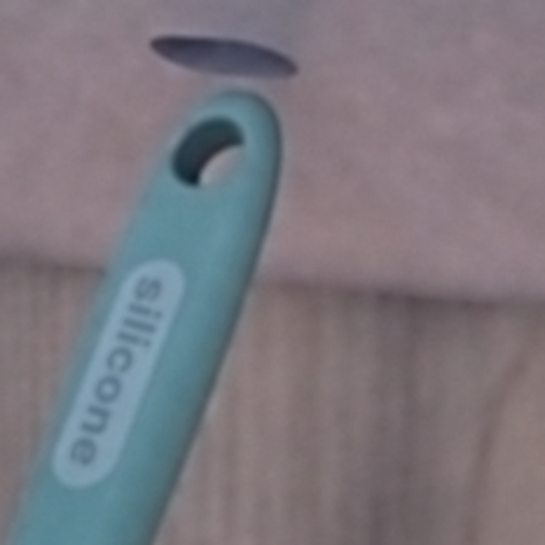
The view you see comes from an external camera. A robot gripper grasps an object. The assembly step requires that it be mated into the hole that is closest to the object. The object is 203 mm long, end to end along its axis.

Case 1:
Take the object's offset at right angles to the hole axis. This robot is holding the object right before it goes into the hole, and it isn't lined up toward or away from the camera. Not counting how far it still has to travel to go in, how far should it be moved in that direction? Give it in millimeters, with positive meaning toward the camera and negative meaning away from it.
+1 mm

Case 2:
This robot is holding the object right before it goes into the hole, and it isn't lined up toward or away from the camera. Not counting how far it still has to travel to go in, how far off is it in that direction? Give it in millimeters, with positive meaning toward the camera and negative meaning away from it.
-1 mm

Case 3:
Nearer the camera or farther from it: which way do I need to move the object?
Nearer the camera.

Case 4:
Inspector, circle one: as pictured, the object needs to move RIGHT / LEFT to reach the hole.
Left

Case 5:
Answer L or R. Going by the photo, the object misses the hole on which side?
R

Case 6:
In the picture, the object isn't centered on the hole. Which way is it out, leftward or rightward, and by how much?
Rightward, 3 mm

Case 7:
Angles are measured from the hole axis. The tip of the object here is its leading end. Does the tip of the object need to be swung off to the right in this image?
No.

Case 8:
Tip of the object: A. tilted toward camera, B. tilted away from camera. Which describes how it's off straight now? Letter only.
B

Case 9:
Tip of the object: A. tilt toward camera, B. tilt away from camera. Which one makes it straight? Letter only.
A
